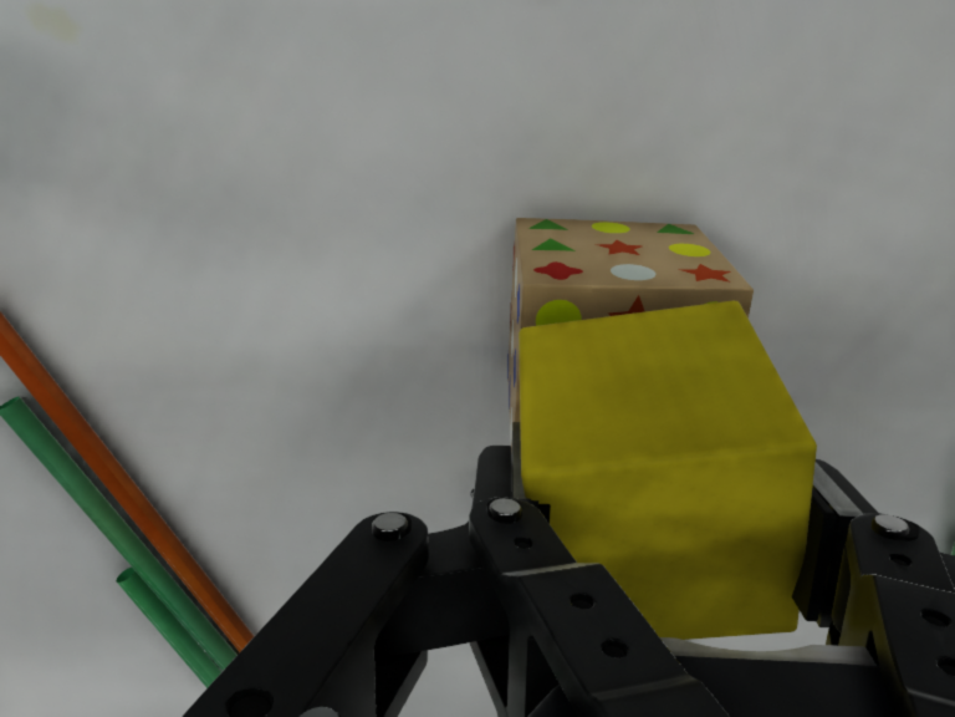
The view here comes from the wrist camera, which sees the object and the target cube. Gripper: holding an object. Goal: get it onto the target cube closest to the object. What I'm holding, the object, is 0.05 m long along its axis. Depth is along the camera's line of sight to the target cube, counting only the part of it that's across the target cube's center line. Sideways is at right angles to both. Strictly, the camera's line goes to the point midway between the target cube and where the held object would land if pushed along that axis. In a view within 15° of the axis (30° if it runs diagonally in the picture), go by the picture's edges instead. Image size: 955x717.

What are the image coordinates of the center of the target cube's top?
(627, 389)

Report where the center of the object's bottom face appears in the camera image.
(632, 399)

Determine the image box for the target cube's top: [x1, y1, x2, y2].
[512, 285, 758, 479]

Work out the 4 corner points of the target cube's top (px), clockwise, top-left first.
(522, 285), (758, 290), (717, 479), (512, 475)

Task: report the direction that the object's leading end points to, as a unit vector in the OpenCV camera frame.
[0.04, -0.55, 0.84]

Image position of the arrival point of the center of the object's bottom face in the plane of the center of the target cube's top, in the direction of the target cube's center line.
(629, 392)

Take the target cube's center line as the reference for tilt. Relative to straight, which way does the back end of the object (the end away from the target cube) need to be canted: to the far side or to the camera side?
Camera side

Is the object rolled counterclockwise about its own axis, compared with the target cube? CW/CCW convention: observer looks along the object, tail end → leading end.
Yes

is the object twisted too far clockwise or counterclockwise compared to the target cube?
counterclockwise

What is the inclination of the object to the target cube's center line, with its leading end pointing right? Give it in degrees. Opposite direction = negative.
4

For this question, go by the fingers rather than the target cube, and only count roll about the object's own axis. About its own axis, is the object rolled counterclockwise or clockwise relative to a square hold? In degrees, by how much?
10 degrees counterclockwise
